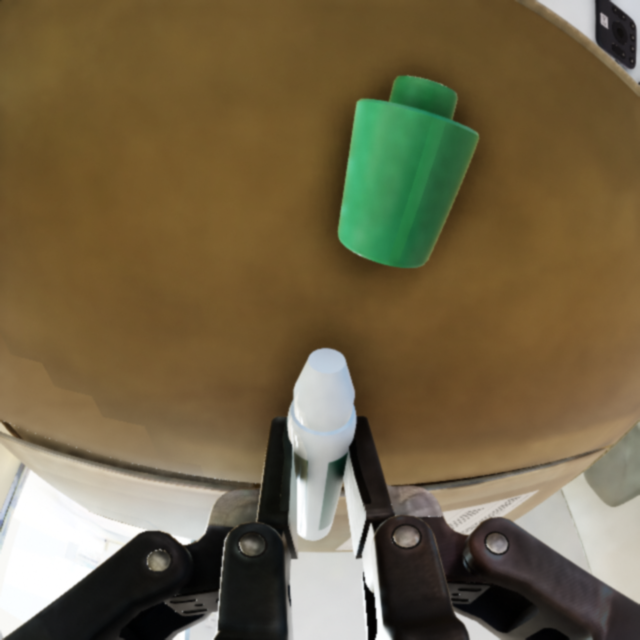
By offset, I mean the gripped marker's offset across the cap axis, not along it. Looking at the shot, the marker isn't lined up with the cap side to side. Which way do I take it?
Right
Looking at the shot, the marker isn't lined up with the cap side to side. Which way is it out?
Left
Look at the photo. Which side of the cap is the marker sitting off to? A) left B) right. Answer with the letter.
A
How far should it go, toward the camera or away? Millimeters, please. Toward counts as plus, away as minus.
-2.3 mm
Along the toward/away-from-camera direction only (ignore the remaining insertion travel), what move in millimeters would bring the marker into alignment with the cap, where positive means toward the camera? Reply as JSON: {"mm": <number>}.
{"mm": -2.3}
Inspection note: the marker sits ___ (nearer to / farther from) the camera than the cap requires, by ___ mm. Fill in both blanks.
Nearer to, 2.3 mm
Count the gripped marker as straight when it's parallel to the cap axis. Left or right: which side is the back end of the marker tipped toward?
Right
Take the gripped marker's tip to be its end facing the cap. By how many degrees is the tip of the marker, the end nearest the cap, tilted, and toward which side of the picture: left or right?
8° to the left
